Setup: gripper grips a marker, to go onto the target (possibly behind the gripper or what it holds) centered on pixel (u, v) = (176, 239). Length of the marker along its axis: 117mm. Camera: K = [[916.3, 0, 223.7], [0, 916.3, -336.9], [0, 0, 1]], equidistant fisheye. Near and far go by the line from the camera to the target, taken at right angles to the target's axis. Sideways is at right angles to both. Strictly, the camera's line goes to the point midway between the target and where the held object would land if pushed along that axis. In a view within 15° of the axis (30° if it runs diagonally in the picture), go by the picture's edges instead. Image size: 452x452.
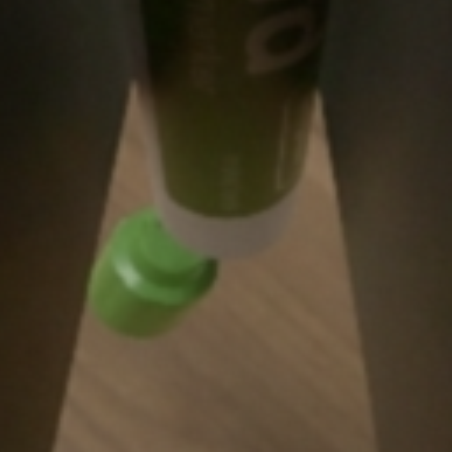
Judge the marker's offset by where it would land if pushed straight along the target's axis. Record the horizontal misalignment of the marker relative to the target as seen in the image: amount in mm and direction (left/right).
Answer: 2 mm right

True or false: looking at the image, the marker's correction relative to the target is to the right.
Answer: False

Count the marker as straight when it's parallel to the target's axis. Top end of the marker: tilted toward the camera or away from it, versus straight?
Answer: Toward

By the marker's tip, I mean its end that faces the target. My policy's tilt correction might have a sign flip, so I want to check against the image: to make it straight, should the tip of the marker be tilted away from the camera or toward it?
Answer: The tip should be tilted toward the camera.

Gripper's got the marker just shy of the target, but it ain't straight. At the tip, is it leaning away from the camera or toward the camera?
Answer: Away

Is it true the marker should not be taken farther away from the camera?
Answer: No

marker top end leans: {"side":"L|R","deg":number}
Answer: {"side":"L","deg":13}

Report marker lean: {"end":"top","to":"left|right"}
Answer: {"end":"top","to":"left"}

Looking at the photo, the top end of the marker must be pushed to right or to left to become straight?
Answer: right
